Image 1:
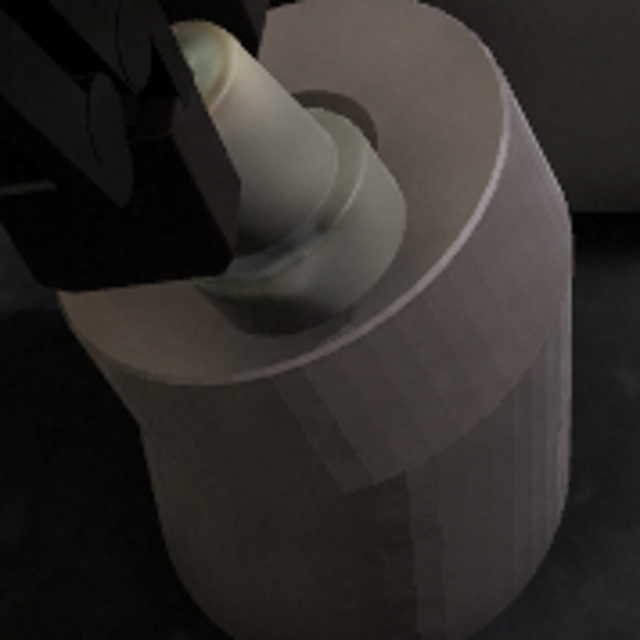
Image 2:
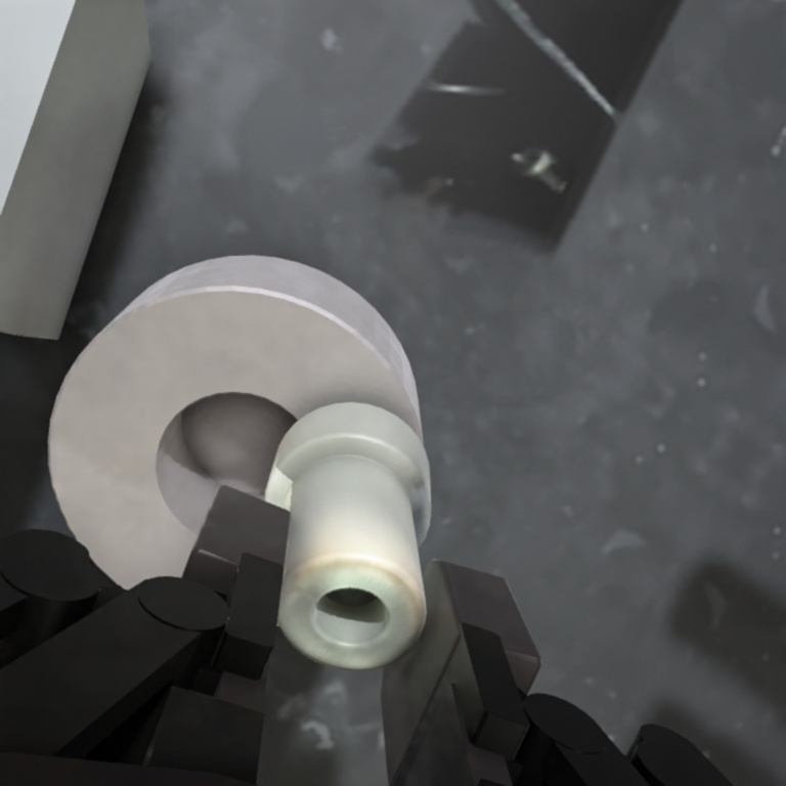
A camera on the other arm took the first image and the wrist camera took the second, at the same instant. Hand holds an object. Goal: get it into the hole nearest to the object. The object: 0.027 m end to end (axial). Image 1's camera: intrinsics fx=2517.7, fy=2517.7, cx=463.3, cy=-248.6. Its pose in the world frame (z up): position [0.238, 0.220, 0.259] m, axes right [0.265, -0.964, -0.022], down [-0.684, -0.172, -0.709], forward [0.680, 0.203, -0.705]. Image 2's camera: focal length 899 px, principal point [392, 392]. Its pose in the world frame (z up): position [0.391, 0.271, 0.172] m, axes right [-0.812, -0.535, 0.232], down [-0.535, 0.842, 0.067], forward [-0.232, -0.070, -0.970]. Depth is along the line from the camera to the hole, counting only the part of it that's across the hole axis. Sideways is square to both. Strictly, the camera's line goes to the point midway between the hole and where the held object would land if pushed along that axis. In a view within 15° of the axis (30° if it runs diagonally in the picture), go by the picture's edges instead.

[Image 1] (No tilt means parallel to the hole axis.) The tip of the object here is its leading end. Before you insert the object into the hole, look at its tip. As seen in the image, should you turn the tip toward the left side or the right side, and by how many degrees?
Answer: The left side, 3 degrees

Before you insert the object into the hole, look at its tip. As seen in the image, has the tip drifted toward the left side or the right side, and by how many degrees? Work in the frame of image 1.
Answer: The right side, 3 degrees

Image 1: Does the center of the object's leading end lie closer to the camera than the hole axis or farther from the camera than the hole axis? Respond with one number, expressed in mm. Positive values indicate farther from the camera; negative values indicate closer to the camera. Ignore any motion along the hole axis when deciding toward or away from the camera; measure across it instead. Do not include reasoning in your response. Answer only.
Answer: -15

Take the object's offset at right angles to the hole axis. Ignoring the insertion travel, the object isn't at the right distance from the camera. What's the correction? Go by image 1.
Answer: Move it farther from the camera.

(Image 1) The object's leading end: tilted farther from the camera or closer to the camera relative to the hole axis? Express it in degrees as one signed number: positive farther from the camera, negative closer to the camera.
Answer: -2
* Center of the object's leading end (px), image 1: [308, 249]
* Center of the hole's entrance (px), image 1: [274, 173]
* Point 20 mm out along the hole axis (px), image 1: [192, 37]
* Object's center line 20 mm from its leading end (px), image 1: [210, 110]
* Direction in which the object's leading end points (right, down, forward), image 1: [0.40, 0.73, 0.55]
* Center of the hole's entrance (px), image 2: [237, 471]
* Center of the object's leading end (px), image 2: [351, 474]
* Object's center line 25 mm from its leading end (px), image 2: [337, 590]
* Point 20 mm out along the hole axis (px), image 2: [210, 548]
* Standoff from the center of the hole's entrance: 3 mm
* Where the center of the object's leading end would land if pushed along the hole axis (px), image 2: [352, 464]
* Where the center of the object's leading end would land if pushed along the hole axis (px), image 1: [320, 269]
